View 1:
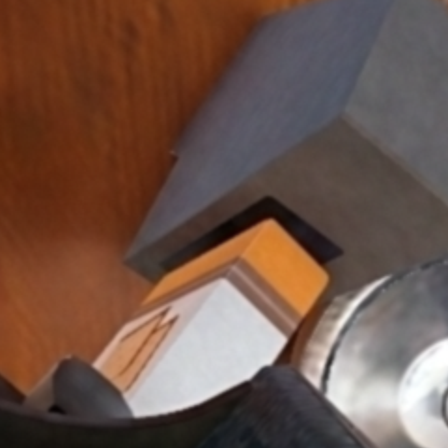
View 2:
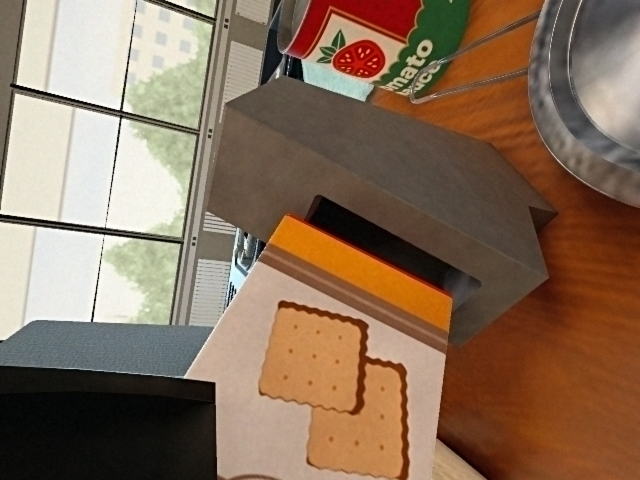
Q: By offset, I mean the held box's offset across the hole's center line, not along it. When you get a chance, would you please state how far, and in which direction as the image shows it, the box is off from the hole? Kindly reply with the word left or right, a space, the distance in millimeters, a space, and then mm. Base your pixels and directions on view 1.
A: right 1.2 mm
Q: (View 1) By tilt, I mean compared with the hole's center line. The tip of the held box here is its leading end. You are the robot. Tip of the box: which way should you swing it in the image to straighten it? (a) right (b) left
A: b
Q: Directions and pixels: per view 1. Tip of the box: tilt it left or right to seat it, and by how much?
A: Left by 11°
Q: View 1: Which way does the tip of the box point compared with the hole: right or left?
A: Right
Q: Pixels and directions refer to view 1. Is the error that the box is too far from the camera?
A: No
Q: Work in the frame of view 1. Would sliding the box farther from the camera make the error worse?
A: No
